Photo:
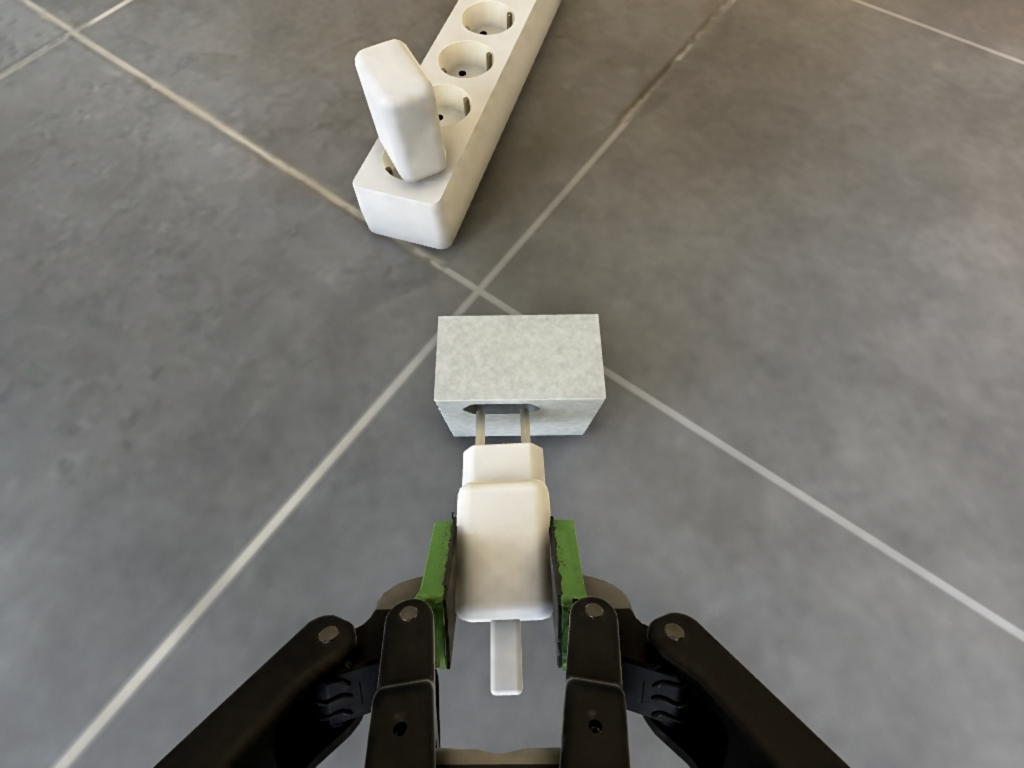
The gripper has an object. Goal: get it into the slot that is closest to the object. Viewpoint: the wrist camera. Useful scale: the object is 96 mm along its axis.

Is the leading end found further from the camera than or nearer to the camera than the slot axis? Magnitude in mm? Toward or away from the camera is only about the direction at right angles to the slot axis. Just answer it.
Further, 0.2 mm

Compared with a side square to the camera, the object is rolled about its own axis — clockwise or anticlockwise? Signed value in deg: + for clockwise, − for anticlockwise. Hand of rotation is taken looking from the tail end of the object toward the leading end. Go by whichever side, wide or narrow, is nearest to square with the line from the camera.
-4

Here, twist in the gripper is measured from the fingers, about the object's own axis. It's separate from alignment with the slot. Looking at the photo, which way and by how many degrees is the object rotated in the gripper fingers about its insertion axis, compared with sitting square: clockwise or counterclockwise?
counterclockwise, 3°

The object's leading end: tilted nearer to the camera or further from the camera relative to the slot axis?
Further

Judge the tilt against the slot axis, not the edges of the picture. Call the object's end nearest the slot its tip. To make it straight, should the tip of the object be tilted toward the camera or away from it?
The tip should be tilted 12° toward the camera.
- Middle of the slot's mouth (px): [501, 409]
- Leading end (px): [502, 411]
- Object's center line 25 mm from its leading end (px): [503, 468]
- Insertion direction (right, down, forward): [-0.01, -0.94, 0.35]
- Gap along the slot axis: 0.9 mm
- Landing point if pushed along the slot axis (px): [502, 409]
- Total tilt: 12 degrees
